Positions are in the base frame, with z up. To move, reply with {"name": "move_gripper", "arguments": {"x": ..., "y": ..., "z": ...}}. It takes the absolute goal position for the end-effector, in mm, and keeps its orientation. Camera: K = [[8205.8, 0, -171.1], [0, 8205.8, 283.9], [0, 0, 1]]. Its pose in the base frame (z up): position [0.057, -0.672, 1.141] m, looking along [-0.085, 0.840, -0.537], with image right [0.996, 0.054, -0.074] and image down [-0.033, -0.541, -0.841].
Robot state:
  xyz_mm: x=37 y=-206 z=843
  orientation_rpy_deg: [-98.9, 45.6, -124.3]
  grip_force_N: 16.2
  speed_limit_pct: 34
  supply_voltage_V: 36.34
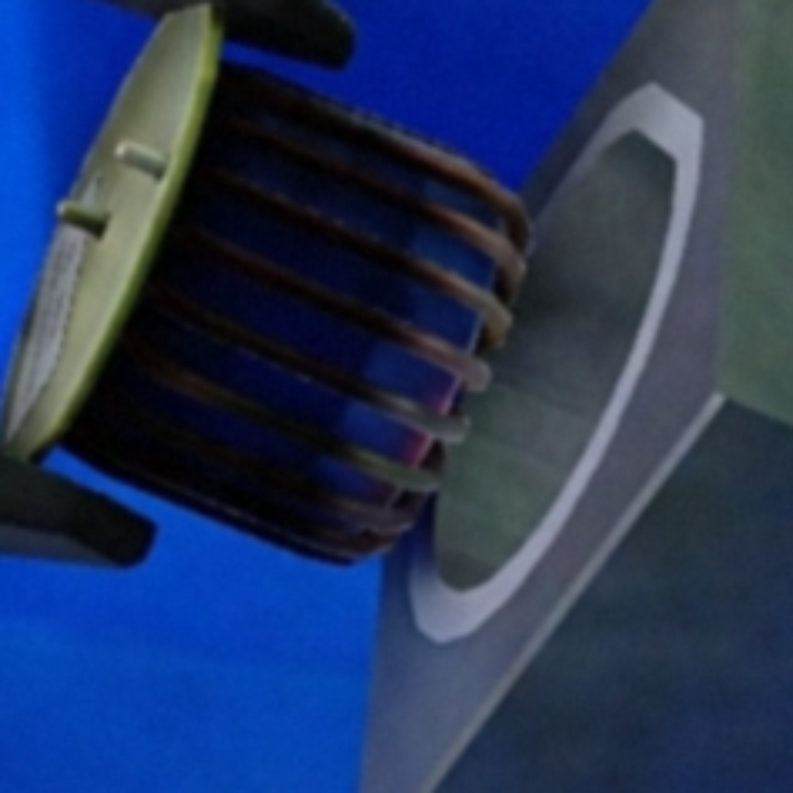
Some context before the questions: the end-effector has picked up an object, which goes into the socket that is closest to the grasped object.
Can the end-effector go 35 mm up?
{"name": "move_gripper", "arguments": {"x": 37, "y": -206, "z": 878}}
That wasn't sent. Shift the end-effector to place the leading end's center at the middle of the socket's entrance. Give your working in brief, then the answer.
Now at x=37 y=-206 z=843
Move by x=7 y=-9 z=8
x: 37 + 7 = 44
y: -206 - 9 = -215
z: 843 + 8 = 851
So: {"name": "move_gripper", "arguments": {"x": 44, "y": -215, "z": 851}}
